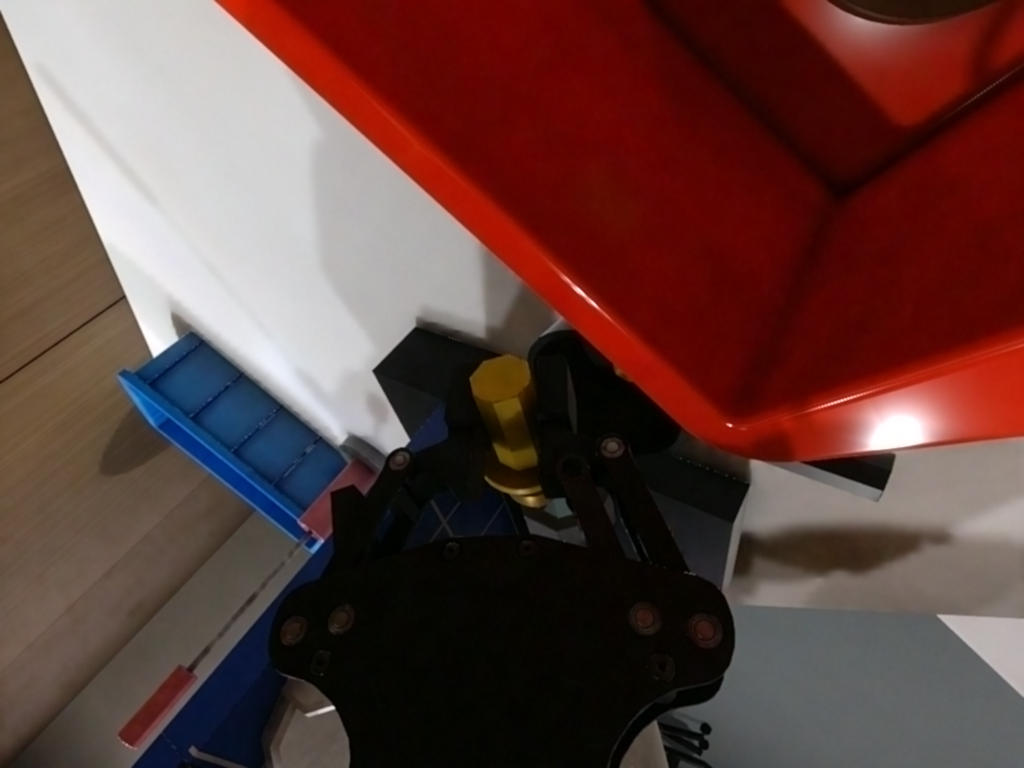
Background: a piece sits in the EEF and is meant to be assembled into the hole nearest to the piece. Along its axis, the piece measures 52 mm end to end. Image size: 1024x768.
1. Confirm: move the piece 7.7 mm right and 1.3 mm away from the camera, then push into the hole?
Yes. It's already straight, so go ahead.

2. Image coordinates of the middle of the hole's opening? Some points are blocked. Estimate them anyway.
(562, 487)

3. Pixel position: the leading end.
(537, 486)

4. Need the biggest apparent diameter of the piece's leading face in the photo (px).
51

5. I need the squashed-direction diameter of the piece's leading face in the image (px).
43

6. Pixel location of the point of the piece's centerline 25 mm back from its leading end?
(521, 440)

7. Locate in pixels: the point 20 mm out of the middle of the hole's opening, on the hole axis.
(553, 451)

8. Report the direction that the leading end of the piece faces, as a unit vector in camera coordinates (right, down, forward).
[0.21, 0.65, 0.73]

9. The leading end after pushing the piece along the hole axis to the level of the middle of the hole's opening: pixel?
(540, 497)

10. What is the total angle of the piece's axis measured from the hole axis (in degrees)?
1.3
